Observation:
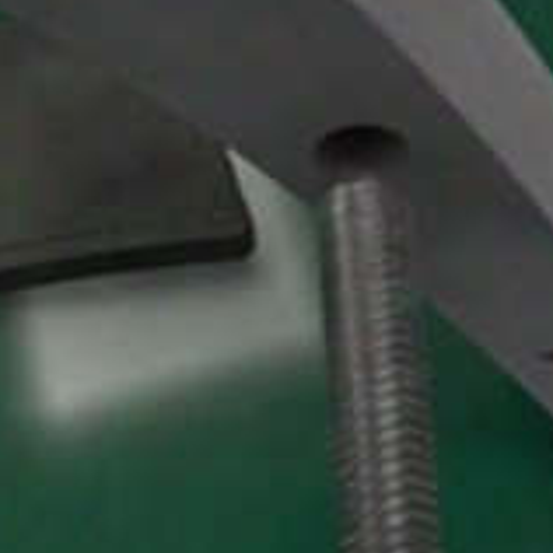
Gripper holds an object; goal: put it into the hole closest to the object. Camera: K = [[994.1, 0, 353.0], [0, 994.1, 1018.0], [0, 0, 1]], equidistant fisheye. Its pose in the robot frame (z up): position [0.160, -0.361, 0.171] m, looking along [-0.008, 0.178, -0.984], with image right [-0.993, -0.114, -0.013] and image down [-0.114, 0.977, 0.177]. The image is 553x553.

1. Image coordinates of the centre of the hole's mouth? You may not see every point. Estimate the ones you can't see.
[361, 152]
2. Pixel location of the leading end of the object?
[363, 208]
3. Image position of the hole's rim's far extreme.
[363, 178]
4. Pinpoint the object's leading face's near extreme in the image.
[361, 180]
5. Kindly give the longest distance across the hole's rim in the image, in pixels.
97 px
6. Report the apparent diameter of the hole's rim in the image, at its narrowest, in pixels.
54 px
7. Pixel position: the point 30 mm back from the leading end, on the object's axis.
[387, 508]
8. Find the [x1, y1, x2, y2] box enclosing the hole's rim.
[312, 123, 409, 178]
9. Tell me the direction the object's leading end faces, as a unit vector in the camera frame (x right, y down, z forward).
[-0.06, -0.99, -0.12]
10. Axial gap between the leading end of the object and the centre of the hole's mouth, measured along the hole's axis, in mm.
9.6 mm
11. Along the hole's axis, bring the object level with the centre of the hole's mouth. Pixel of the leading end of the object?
[357, 131]
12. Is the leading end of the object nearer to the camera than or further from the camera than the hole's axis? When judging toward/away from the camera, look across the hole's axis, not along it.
nearer
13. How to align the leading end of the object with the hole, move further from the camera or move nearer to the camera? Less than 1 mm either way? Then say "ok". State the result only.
further
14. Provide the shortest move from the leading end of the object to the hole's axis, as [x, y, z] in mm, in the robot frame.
[-0.3, 0.0, -3.3]
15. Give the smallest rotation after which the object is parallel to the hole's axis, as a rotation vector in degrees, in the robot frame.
[-3, -1, 0]
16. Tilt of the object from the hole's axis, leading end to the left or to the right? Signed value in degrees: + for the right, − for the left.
-0.6
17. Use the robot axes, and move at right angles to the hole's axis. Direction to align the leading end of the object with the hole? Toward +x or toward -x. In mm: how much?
-x, 0.3 mm
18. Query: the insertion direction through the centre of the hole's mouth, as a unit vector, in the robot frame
[0.16, -0.99, 0.00]
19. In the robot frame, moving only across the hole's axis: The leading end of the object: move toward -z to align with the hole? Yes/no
yes
